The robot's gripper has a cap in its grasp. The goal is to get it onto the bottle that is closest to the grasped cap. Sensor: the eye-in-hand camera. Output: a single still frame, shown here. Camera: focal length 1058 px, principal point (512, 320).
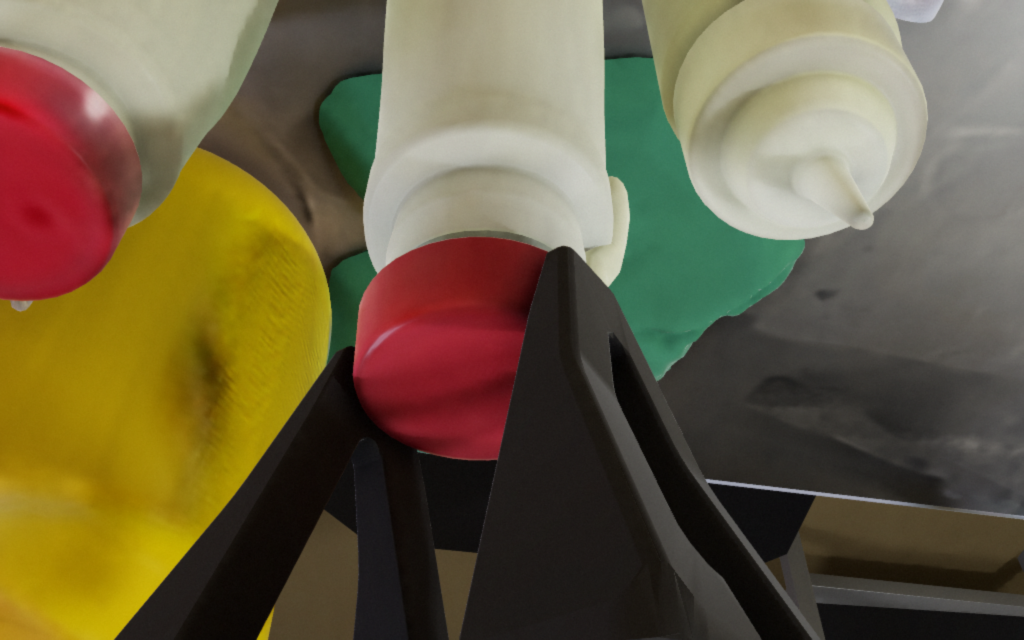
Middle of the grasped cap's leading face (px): (479, 324)
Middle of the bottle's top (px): (488, 312)
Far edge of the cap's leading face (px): (476, 399)
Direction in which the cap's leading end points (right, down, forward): [-0.01, -0.74, 0.68]
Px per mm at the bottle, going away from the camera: 4.7
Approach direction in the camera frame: [0.01, -0.65, 0.76]
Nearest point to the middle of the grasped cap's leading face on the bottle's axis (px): (487, 331)
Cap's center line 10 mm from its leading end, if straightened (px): (477, 367)

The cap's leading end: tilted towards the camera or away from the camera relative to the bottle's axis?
Towards

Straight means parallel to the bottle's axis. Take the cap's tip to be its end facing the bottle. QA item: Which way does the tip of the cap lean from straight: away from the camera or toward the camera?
The tip leans 7° toward the camera.

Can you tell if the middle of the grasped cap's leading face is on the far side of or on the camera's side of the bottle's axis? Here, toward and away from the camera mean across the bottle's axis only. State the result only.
Camera's side

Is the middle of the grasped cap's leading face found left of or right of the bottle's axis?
Left

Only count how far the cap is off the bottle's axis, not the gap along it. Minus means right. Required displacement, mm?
-1.3 mm
